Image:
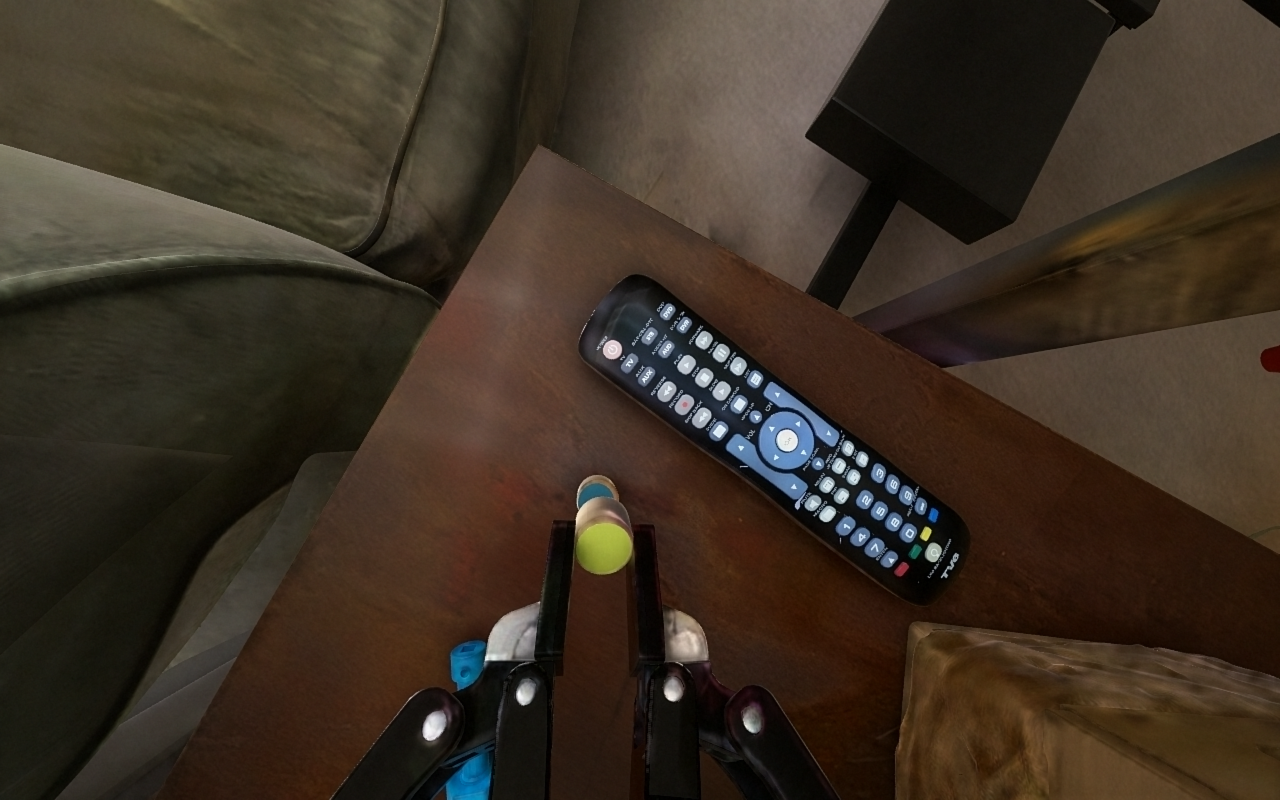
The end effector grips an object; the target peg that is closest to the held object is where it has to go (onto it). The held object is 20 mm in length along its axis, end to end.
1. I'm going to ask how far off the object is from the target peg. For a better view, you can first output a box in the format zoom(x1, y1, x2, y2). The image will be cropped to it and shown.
zoom(530, 440, 660, 570)
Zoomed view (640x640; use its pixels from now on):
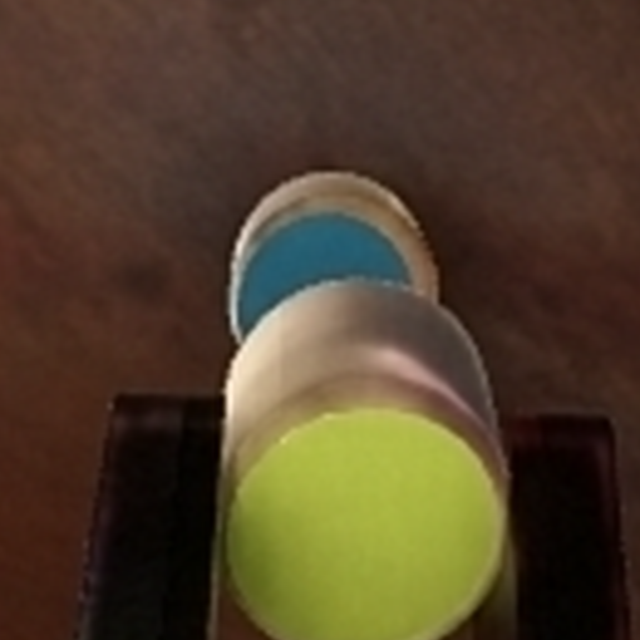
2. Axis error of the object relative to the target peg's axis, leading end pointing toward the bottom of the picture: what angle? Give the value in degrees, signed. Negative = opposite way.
-11
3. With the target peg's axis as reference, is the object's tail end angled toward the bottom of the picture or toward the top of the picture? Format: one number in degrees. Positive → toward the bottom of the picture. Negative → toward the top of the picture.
11
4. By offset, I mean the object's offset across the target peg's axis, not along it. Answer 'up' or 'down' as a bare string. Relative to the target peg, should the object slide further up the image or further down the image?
up
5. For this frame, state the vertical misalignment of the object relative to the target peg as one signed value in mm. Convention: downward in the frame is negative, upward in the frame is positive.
-1.7 mm
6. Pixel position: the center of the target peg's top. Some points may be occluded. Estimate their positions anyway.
[335, 298]
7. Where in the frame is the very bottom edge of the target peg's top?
[334, 405]
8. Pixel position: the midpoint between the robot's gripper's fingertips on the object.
[357, 473]
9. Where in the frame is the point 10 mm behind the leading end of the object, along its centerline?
[360, 461]
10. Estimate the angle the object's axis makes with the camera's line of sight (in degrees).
23
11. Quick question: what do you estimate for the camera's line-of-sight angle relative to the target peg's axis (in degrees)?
9
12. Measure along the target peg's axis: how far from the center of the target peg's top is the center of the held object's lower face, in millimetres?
Can't tell exactly when looking along the axis: roughly 21 to 40 mm. A look from the side would help.
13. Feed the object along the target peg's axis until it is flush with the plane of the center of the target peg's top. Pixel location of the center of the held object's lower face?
[341, 318]
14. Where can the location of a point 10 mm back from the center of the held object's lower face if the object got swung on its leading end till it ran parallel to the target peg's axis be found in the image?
[362, 432]
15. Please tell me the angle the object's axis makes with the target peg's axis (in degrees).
11
